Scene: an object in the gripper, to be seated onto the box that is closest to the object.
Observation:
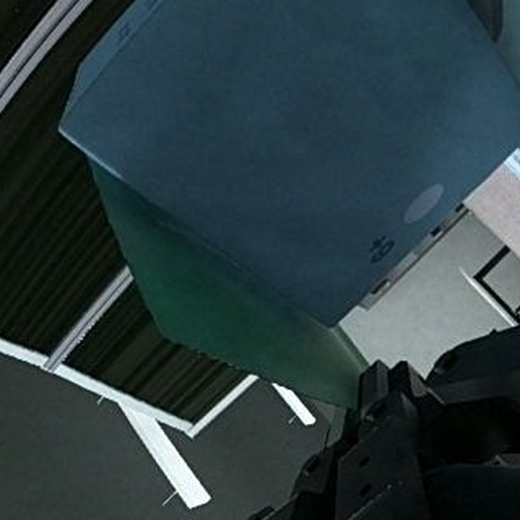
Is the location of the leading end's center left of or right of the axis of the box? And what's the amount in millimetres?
28.1 mm right
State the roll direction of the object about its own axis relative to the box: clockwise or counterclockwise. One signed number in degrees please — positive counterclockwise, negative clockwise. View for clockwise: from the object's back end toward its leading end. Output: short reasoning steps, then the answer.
Across its leading end, its midline runs from [153, 209] to [329, 317]
Matched to the box, that would run from [148, 195] to [339, 332]
So it's rolled about 12° clockwise
Answer: -12
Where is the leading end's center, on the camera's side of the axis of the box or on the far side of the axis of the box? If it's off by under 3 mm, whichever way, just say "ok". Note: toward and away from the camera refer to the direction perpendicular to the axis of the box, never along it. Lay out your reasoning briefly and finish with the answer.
Leading end at [255, 272], box at [190, 189]
Gap along the axis ≈ 3.0 mm
Pushed straight on, it lands at [263, 264]
Its miss has a component of 5.0 px towards the camera
Scale that way ≈ 0.78 px/mm
Offset = 5.0 / 0.78 = 6.4 mm
Answer: Camera's side
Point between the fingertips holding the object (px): [384, 408]
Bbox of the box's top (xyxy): [54, 68, 332, 334]
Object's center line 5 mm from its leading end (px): [243, 285]
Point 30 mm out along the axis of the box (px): [123, 267]
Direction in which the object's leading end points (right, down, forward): [0.70, -0.70, -0.12]
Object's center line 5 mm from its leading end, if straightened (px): [243, 285]
